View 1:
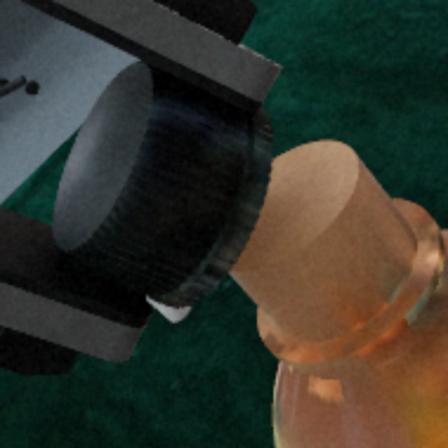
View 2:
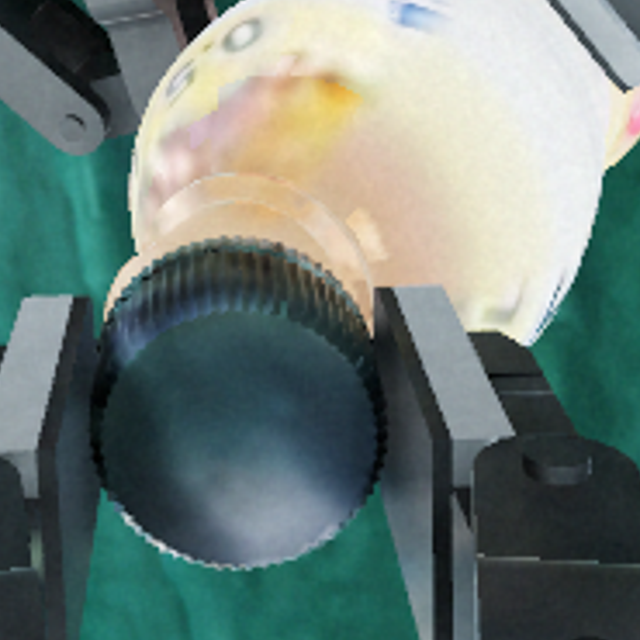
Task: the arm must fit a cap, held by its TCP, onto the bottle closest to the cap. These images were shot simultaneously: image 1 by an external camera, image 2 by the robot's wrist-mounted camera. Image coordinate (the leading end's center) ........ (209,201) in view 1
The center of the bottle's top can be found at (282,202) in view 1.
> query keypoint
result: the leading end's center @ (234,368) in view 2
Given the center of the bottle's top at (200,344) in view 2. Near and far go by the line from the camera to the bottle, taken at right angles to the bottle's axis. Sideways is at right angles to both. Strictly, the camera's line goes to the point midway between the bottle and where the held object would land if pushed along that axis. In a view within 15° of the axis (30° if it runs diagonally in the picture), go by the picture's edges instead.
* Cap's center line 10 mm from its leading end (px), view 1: (146,174)
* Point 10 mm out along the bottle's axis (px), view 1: (241,153)
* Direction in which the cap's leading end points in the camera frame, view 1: [0.85, 0.41, 0.32]
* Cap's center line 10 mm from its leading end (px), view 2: (236,409)
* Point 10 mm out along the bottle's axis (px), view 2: (164,379)
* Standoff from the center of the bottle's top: 0.9 cm
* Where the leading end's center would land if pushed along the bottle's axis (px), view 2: (263,337)
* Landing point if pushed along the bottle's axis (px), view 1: (245,243)

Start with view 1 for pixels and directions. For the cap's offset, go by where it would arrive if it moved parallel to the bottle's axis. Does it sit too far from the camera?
No.

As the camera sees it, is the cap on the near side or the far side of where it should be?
the near side

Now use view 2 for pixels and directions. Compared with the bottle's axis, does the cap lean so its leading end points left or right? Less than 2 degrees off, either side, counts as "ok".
Left
